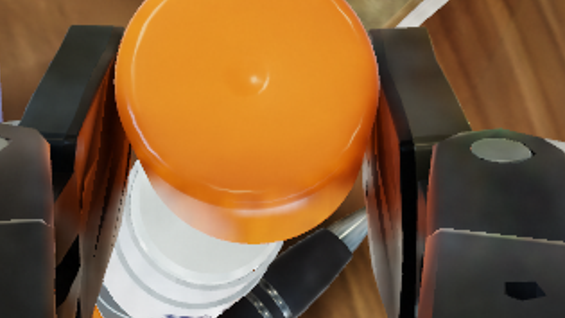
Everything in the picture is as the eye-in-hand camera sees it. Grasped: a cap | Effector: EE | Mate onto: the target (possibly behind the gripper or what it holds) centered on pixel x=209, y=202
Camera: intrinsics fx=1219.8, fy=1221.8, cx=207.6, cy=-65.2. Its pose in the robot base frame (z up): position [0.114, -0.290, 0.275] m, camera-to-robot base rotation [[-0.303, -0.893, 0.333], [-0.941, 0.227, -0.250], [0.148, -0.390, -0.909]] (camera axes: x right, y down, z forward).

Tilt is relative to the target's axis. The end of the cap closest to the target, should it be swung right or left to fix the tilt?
It should be swung left.
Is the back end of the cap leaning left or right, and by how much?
Left, 10°
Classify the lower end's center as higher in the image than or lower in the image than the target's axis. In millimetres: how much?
Higher, 2.3 mm
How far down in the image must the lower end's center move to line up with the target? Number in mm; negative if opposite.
2.3
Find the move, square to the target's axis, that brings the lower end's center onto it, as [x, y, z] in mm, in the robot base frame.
[-2.2, 0.7, 0.0]
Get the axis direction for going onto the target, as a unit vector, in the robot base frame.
[0.00, 0.00, -1.00]
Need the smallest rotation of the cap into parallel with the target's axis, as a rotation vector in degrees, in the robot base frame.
[10, -2, 0]
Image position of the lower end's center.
(250, 130)
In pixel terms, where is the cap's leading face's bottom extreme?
(252, 247)
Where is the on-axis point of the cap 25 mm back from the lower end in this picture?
(252, 75)
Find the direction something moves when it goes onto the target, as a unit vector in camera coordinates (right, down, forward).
[-0.15, 0.39, 0.91]
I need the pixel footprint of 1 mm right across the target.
6.8
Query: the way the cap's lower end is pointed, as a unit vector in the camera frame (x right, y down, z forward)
[0.03, 0.37, 0.93]
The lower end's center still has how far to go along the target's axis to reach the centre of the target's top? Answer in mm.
Unclear from nearly end-on: roughly 30 to 49 mm. A look from the side would help.
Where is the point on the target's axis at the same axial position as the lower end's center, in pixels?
(250, 148)
